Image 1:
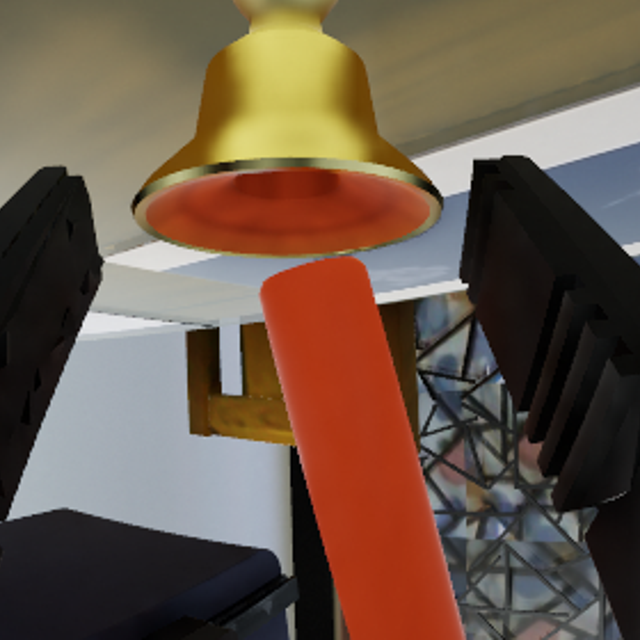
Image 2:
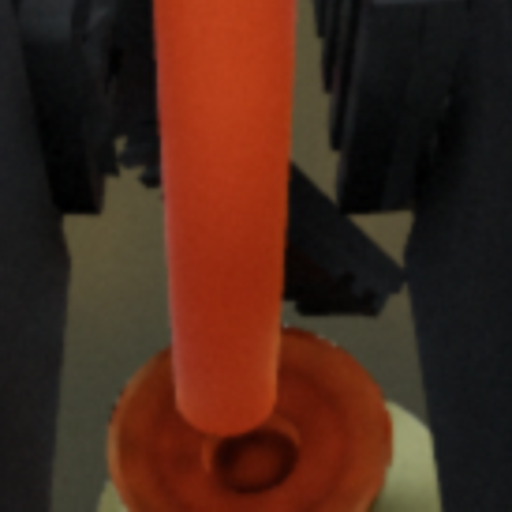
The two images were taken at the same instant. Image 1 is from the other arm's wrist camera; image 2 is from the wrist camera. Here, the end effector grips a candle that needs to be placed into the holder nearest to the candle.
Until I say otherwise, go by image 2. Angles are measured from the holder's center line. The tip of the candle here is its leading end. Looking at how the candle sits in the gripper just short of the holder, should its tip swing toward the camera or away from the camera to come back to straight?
Its tip should swing 9.2° away from the camera.

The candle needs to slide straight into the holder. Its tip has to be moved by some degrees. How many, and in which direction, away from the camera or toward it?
9.2 degrees, away from the camera.

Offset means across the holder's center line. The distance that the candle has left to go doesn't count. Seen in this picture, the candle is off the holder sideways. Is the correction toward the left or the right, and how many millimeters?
Toward the right, 0.8 mm

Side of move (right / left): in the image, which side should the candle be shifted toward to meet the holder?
Right

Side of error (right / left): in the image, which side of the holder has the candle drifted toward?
Left

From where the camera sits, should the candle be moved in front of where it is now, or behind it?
in front

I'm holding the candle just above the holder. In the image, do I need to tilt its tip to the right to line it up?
Yes
